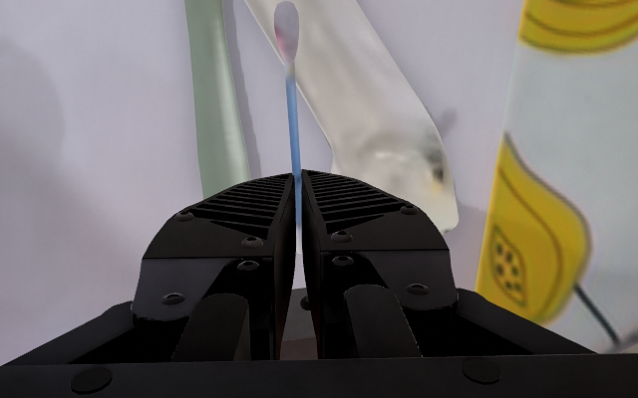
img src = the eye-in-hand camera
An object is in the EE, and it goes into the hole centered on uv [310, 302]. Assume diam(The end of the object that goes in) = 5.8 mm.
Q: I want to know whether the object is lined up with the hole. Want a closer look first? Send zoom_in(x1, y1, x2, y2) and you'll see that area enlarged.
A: zoom_in(220, 140, 430, 350)
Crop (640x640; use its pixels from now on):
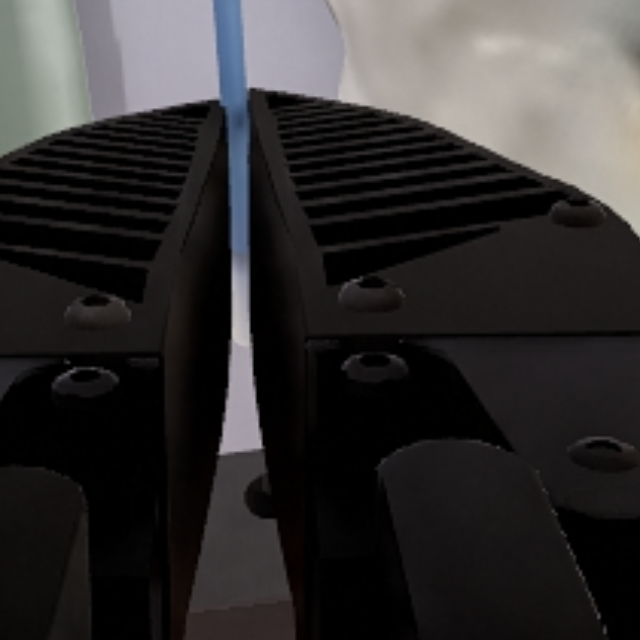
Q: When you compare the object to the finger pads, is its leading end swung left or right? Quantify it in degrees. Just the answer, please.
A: 1° right
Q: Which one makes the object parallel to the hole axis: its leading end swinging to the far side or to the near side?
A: Near side
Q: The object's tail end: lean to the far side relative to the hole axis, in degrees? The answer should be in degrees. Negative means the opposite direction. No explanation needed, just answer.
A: -5
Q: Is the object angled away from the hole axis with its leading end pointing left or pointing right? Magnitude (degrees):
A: 5° left
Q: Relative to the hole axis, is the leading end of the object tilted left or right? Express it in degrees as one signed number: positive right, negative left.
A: -5
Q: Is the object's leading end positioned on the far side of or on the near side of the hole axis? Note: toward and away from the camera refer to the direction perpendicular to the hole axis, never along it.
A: Far side
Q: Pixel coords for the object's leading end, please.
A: [250, 338]
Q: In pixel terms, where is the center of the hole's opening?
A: [274, 494]
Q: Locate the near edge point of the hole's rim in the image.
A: [279, 518]
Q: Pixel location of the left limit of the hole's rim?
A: [244, 501]
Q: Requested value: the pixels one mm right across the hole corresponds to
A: 9.2
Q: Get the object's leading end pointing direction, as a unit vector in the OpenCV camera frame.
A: [0.03, 0.75, 0.66]
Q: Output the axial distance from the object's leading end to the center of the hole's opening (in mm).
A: 16
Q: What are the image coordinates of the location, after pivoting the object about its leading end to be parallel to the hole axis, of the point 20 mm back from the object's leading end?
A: [220, 193]
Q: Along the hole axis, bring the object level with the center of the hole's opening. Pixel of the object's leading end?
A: [271, 443]
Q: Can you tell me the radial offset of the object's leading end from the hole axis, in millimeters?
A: 8
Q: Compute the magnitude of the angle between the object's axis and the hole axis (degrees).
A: 7
